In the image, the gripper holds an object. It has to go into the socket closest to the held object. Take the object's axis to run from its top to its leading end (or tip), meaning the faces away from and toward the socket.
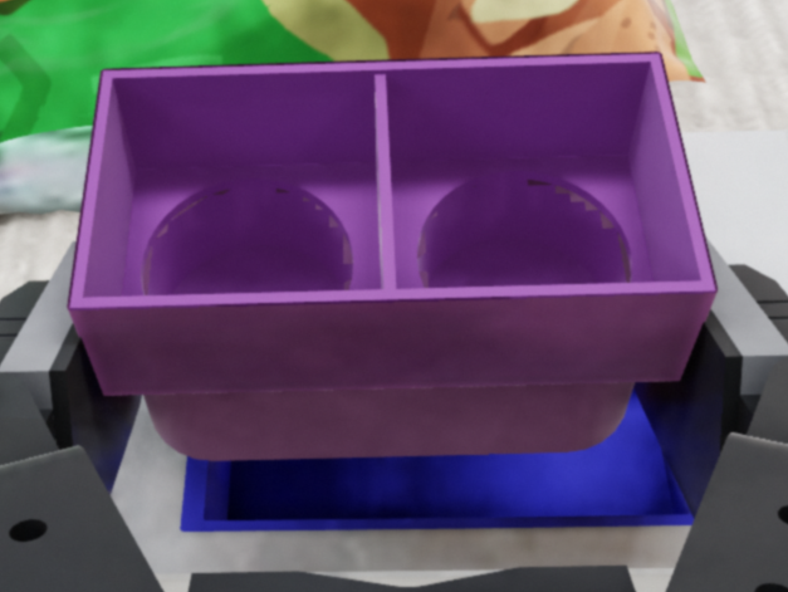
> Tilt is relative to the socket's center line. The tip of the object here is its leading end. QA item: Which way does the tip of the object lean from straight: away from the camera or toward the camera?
The tip leans 6° away from the camera.

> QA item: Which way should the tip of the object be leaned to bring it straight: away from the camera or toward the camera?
The tip should be leaned 6° toward the camera.

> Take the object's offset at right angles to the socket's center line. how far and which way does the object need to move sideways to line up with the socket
8.5 mm right

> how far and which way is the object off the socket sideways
8.5 mm left
